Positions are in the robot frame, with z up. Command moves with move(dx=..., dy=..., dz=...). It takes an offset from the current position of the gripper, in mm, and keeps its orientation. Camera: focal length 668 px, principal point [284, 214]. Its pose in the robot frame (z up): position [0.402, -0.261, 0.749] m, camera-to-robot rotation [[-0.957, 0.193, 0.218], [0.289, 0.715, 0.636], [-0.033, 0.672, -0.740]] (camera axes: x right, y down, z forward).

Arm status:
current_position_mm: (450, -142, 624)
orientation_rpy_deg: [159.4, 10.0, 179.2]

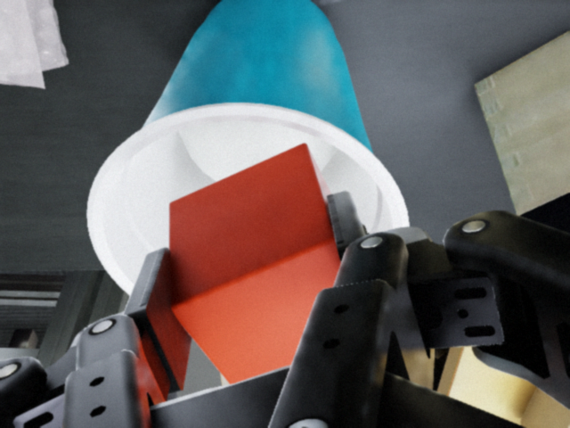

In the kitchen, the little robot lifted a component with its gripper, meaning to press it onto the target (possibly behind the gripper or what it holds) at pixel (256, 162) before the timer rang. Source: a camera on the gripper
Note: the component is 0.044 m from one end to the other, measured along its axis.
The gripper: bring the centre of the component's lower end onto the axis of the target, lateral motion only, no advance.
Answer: move(dx=9, dy=7, dz=0)
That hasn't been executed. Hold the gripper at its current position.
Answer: move(dx=0, dy=0, dz=0)
